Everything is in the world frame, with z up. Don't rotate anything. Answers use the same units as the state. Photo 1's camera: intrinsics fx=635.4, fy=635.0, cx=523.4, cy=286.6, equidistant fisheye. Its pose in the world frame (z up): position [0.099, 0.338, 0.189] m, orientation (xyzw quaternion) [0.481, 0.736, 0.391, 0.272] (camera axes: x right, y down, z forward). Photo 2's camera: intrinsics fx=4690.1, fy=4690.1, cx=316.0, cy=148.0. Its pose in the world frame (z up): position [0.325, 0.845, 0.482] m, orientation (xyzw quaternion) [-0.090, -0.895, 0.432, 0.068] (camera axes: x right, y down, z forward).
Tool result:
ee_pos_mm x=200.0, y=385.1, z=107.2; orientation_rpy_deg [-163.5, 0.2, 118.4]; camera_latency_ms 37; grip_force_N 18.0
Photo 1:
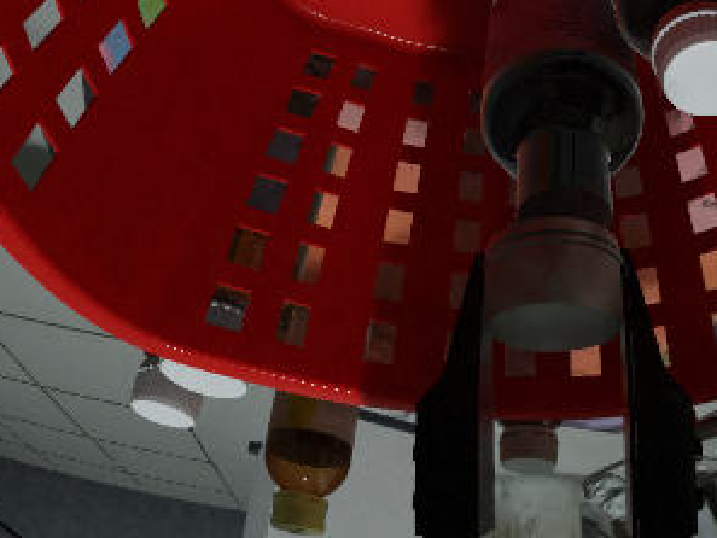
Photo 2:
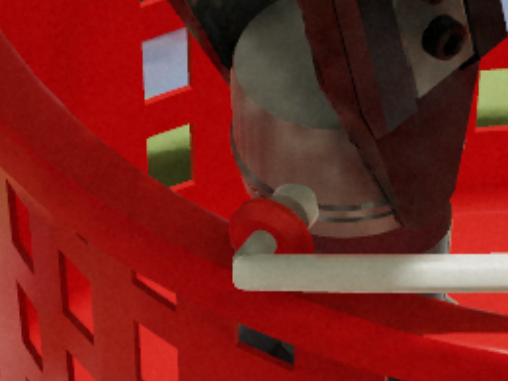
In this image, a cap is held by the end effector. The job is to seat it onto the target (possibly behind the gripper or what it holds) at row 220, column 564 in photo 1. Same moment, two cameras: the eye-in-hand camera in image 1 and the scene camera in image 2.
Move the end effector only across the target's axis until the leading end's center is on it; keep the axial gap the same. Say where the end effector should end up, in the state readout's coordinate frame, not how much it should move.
x=197.5, y=386.7, z=107.2

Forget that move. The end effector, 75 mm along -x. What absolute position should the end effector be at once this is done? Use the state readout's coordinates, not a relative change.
x=125.0, y=385.1, z=107.2
